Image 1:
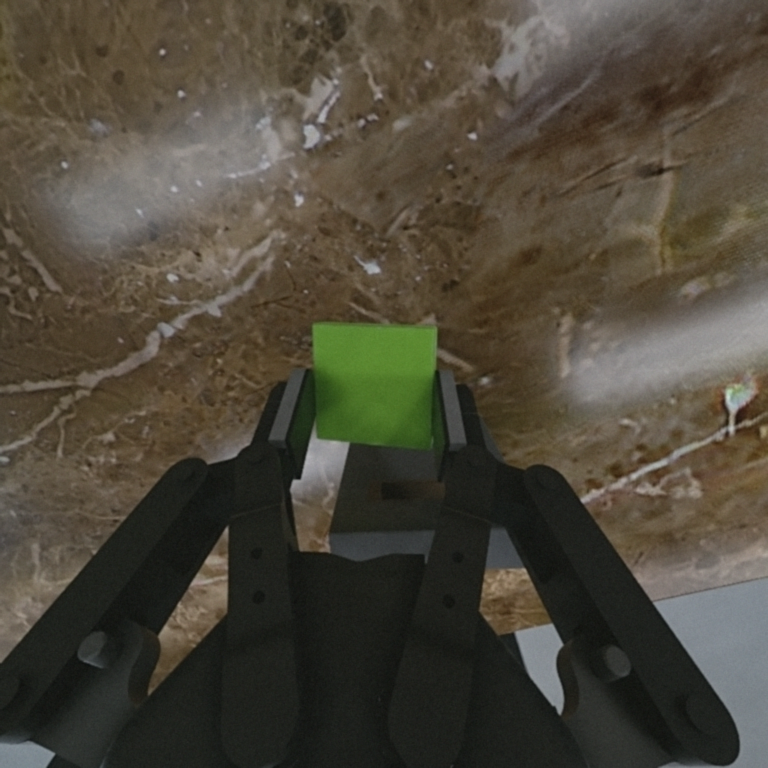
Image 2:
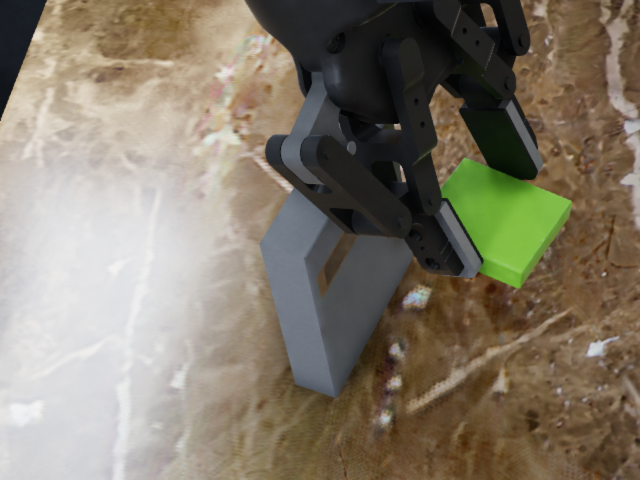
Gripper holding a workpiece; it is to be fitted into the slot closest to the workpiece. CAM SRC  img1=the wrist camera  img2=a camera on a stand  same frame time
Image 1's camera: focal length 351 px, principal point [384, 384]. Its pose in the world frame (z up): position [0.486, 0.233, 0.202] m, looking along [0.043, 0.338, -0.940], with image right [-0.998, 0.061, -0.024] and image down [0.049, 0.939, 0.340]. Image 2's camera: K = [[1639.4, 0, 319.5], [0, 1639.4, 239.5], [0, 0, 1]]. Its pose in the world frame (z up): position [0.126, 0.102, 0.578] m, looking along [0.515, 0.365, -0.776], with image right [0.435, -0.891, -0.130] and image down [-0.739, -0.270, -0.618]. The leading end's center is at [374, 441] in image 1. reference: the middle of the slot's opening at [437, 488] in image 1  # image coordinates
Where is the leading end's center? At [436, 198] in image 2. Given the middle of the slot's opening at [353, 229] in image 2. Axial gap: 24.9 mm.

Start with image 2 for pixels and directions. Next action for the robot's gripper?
Swing the workpiece's tail end 7 degrees toward the top of the picture and 3 degrees toward the viewer, pivoting on its leading end. Roll it 10 degrees anticlockwise, as seen from its tail end. Shift the workpiece 21 mm toward the bottom of the picture and 15 mm toward the viewer. Then push it straight in.

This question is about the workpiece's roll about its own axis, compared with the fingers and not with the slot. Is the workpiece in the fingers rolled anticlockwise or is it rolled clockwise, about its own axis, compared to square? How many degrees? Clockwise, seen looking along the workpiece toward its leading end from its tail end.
11 degrees clockwise
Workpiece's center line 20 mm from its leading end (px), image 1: [374, 395]
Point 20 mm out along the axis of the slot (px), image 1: [437, 449]
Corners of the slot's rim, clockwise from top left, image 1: [380, 482], [492, 478], [500, 495], [379, 499]
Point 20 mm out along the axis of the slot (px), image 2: [398, 243]
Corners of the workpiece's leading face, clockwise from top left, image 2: [464, 155], [461, 173], [407, 243], [410, 225]
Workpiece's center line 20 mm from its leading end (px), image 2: [481, 217]
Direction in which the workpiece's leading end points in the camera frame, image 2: [-0.87, -0.39, 0.32]
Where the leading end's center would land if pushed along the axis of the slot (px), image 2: [380, 182]
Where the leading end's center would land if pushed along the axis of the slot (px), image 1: [378, 490]
